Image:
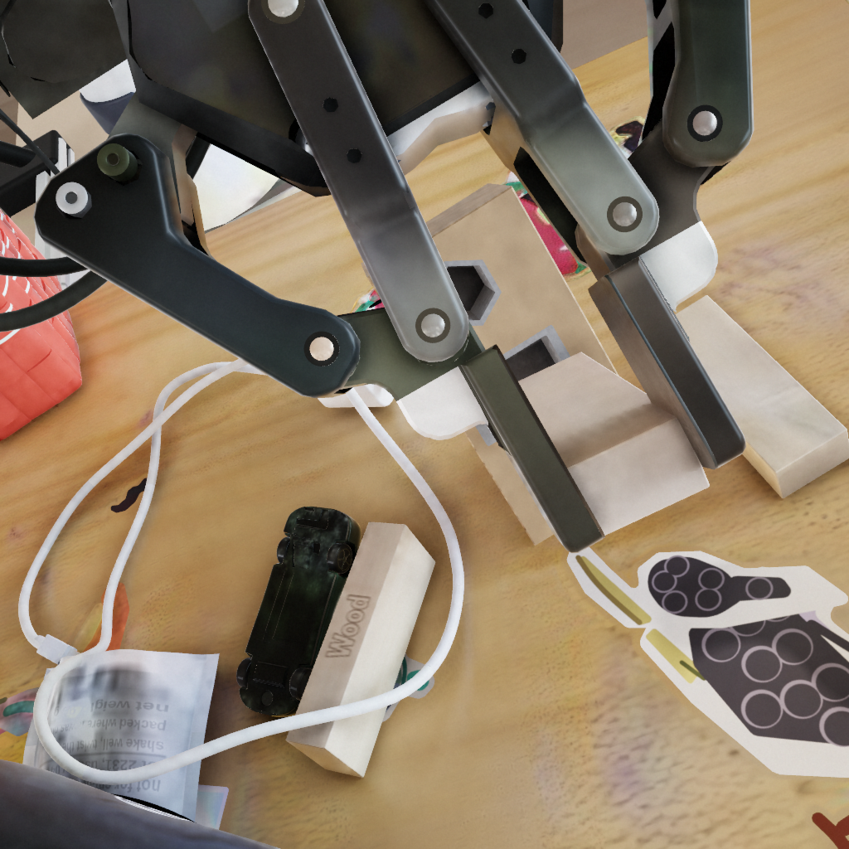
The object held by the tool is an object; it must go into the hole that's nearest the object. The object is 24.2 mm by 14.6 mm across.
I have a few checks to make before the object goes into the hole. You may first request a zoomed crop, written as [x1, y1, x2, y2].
[390, 270, 690, 570]
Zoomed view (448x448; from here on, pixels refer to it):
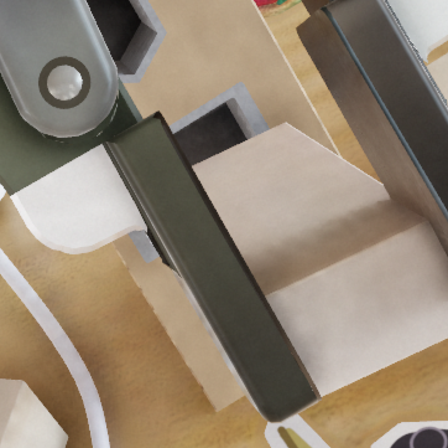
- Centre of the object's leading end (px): [237, 191]
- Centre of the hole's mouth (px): [193, 173]
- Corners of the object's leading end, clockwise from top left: [154, 183], [286, 121], [319, 199], [188, 260]
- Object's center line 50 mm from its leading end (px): [312, 263]
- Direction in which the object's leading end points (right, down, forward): [-0.08, -0.22, 0.97]
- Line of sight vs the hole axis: 17°
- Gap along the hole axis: 15 mm
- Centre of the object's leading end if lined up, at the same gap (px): [210, 192]
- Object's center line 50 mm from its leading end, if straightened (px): [319, 274]
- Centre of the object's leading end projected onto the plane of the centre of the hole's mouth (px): [218, 172]
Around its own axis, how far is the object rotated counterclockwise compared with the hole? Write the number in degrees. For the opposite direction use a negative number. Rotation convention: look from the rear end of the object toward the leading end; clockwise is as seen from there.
-7
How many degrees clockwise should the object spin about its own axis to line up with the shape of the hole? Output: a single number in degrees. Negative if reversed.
-7
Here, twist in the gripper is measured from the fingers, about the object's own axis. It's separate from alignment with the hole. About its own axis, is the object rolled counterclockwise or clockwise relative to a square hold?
Clockwise
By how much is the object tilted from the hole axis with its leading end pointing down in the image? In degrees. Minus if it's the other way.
2
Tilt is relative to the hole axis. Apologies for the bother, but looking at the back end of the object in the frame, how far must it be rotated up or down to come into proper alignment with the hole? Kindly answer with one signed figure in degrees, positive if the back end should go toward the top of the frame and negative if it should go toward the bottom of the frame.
-2°
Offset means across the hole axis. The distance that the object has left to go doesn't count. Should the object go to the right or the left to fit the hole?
It should go to the left.
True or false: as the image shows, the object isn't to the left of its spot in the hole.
True
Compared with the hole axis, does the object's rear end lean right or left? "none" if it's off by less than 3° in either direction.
none
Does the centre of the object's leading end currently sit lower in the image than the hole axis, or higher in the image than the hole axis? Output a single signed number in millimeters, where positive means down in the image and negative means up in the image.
0
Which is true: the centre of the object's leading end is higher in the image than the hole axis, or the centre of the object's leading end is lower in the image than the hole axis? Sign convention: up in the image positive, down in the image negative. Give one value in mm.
0
